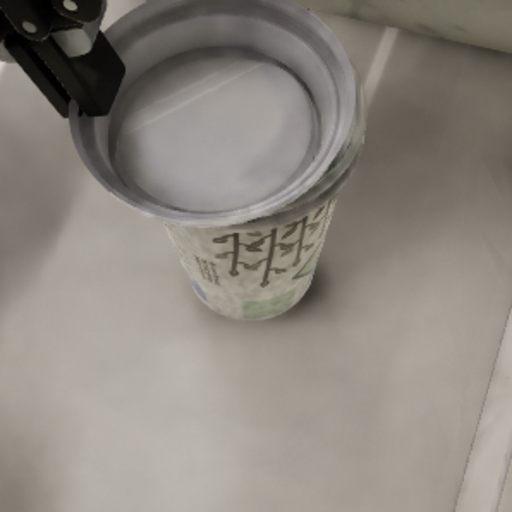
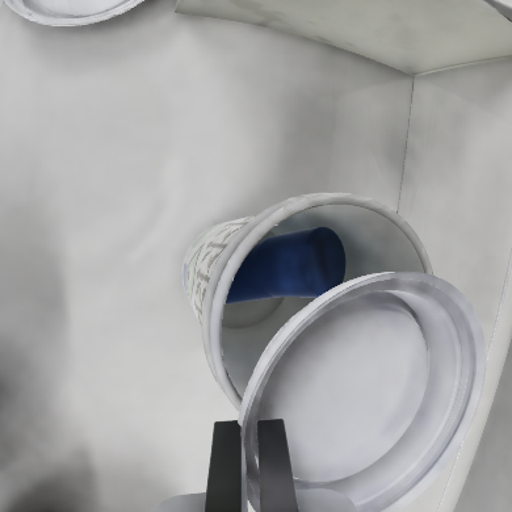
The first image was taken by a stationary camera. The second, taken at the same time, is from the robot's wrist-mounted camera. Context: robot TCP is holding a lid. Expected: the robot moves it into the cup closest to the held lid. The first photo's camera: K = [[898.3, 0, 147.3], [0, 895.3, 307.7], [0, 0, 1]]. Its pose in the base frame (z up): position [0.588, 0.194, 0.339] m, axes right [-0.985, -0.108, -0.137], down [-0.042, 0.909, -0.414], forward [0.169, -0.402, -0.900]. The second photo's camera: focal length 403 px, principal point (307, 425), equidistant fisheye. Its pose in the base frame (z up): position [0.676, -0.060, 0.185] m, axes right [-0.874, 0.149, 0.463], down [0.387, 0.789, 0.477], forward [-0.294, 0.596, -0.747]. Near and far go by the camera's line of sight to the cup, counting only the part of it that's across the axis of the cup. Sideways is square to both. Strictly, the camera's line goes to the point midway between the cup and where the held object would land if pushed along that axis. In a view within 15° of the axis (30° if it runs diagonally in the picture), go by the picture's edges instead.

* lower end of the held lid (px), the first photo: (213, 132)
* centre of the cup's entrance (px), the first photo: (238, 107)
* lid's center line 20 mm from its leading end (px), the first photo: (209, 96)
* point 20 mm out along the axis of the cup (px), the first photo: (236, 71)
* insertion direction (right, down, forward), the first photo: [0.14, 0.41, 0.90]
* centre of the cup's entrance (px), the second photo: (341, 327)
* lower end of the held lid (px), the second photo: (348, 395)
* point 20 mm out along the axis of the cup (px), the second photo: (376, 346)
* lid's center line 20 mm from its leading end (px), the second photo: (384, 424)
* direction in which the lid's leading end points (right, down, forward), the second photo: [-0.47, -0.49, 0.73]
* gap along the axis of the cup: 12 mm
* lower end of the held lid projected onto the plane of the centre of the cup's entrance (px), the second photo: (330, 381)
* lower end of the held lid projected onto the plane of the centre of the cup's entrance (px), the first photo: (215, 151)
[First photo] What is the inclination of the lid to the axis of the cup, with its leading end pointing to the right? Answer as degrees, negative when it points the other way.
0
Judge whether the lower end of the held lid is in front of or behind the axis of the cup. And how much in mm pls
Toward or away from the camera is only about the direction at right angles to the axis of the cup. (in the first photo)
in front, 18 mm
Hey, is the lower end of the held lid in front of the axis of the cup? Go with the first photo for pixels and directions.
yes
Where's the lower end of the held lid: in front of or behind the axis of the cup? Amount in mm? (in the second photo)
behind, 9 mm
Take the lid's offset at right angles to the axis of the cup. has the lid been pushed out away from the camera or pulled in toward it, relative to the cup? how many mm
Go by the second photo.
pushed out away from the camera, 9 mm
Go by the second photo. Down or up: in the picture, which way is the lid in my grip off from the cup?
down
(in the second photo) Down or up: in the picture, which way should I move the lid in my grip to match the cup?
up
